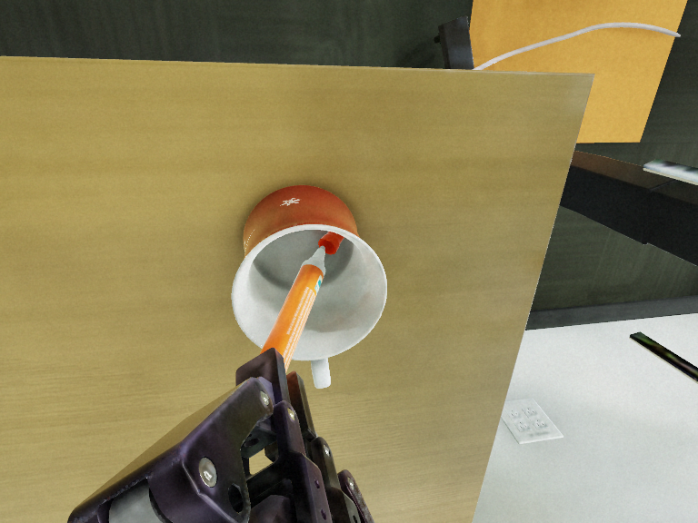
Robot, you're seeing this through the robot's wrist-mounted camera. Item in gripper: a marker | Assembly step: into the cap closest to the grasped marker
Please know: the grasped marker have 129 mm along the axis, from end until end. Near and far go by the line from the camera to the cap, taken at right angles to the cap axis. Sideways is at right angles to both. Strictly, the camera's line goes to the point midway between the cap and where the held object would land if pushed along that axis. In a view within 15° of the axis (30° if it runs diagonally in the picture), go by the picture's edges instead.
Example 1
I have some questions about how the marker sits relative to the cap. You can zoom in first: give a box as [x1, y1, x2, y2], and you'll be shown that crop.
[250, 190, 350, 290]
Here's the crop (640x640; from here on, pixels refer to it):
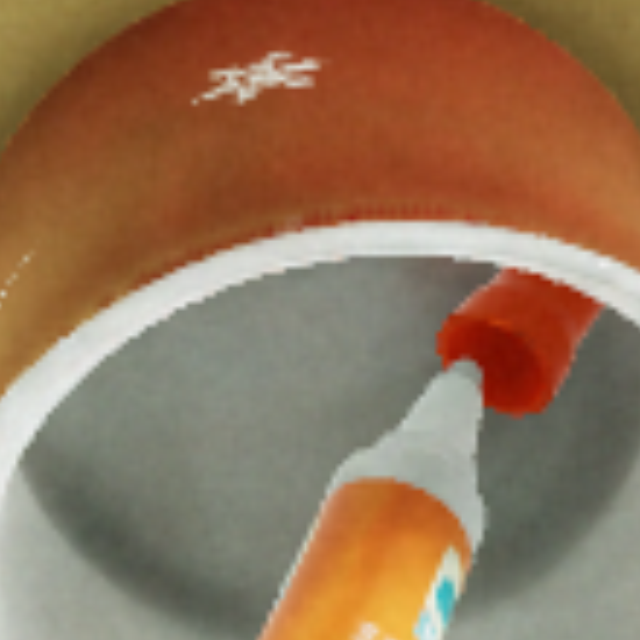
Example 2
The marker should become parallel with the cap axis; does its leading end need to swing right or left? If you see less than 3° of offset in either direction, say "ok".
Right
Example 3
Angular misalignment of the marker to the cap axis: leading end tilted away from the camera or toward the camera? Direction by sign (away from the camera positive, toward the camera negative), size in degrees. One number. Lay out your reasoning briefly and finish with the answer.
If it were straight, the marker would be seen about 51° from end-on
It's seen about 40° from end-on
Its tail end leans 51 - 40 = 11° toward the camera, so its leading end points away from the camera
=> 11
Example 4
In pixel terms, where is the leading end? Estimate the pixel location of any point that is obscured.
(468, 368)
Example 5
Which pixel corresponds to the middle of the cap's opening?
(495, 365)
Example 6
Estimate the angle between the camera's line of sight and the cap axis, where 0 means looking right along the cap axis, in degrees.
50°
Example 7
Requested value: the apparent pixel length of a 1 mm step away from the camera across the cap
5.5
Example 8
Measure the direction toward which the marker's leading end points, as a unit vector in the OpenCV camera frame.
[0.20, -0.61, 0.76]
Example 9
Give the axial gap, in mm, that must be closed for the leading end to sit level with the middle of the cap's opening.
5.0 mm
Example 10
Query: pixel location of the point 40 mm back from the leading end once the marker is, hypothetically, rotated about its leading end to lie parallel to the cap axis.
(283, 608)
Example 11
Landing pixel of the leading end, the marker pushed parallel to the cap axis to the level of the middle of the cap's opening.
(489, 341)
